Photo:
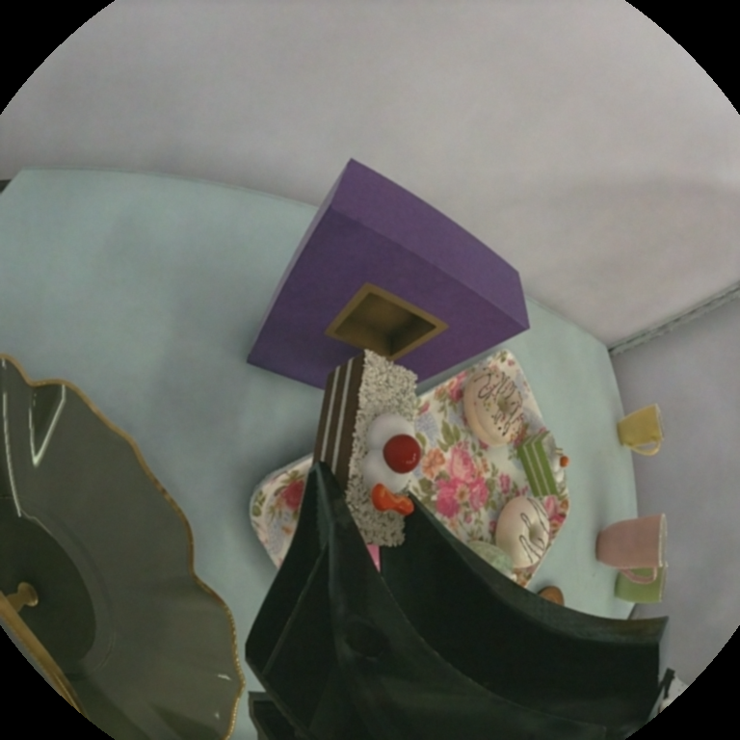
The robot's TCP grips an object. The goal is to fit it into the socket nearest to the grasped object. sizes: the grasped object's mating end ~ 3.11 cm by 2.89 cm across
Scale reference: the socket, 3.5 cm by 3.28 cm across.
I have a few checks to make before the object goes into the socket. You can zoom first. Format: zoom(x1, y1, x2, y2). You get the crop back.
zoom(210, 240, 530, 560)
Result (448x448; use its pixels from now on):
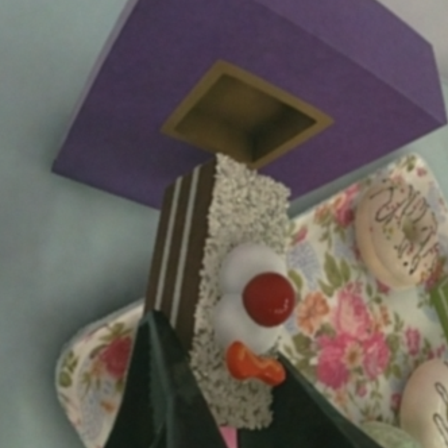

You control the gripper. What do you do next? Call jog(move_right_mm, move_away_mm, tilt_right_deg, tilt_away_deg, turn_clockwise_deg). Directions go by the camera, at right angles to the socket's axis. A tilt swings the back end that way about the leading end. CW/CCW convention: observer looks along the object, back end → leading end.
jog(2.2, -13.9, -2, 1, -7)

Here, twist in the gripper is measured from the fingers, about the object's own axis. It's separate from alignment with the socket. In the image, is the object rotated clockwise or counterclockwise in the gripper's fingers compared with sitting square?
clockwise

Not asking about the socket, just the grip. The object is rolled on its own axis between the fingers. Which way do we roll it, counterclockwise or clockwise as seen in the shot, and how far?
Counterclockwise, 7°

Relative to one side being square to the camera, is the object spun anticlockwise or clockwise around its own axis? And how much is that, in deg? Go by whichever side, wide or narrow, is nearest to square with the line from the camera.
35° clockwise

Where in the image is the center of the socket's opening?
[241, 124]

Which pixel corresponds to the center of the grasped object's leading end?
[225, 184]

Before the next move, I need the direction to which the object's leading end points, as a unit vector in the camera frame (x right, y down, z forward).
[0.10, -0.88, 0.46]

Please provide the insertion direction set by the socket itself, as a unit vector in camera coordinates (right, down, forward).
[0.13, -0.88, 0.45]

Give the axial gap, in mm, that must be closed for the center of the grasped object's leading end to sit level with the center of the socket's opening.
14.0 mm

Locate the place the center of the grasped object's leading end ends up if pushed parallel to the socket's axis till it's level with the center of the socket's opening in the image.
[231, 146]

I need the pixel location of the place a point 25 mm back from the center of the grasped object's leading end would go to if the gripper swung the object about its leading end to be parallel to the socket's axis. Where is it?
[214, 259]

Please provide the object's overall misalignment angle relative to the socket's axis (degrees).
2
